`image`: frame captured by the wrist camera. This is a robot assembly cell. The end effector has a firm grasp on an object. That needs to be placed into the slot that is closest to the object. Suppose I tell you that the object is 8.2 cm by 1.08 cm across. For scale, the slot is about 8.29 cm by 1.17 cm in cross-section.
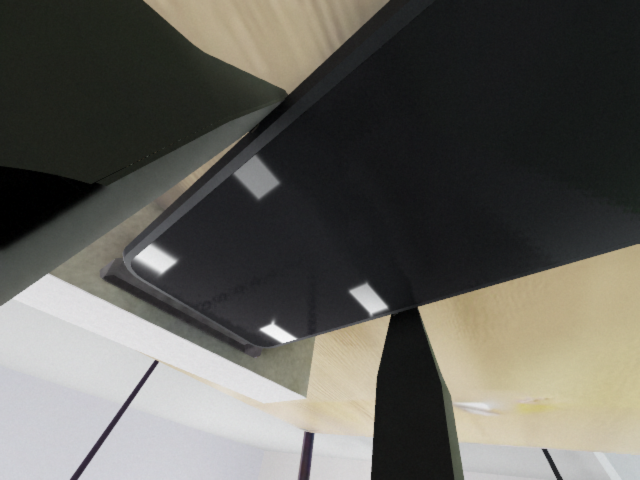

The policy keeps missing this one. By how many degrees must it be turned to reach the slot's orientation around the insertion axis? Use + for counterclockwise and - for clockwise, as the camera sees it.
-2°
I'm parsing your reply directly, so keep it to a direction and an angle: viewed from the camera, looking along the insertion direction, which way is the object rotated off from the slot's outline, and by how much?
counterclockwise 2°
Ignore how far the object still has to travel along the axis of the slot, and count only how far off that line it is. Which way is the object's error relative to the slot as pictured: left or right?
Right
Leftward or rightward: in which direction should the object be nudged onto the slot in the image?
Leftward
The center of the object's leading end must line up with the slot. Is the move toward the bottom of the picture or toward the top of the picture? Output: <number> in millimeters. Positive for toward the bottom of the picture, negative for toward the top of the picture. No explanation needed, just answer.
1.6
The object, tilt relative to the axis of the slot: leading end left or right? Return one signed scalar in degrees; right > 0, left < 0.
-7
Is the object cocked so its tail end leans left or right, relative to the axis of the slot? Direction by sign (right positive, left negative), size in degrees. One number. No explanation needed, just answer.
7
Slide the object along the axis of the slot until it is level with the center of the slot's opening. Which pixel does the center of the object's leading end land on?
[200, 311]
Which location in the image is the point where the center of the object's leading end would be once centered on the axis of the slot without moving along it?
[202, 310]
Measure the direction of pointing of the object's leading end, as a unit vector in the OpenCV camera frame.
[-0.82, 0.42, 0.40]
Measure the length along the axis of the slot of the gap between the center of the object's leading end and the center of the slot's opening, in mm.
5.4
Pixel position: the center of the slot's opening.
[197, 313]
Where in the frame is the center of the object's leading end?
[205, 308]
